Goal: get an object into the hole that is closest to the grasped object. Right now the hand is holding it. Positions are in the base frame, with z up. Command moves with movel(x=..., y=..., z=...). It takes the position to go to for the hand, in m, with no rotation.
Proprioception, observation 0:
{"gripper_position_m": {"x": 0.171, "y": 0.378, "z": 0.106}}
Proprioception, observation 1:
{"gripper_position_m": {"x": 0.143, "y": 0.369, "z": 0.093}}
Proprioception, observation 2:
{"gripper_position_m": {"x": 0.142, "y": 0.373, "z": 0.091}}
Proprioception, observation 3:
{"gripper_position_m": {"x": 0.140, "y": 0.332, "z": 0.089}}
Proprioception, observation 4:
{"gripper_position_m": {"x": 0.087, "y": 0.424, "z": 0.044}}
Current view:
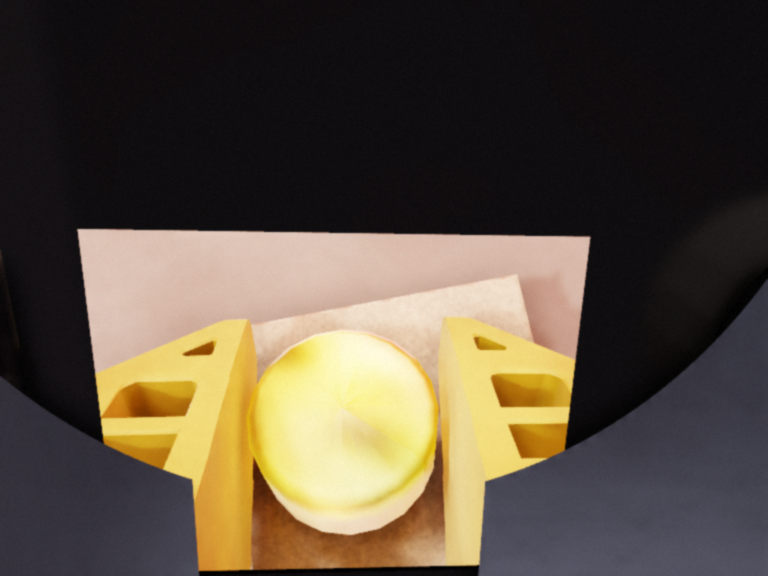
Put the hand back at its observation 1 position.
movel(x=0.143, y=0.369, z=0.093)

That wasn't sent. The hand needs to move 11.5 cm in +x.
movel(x=0.202, y=0.424, z=0.044)
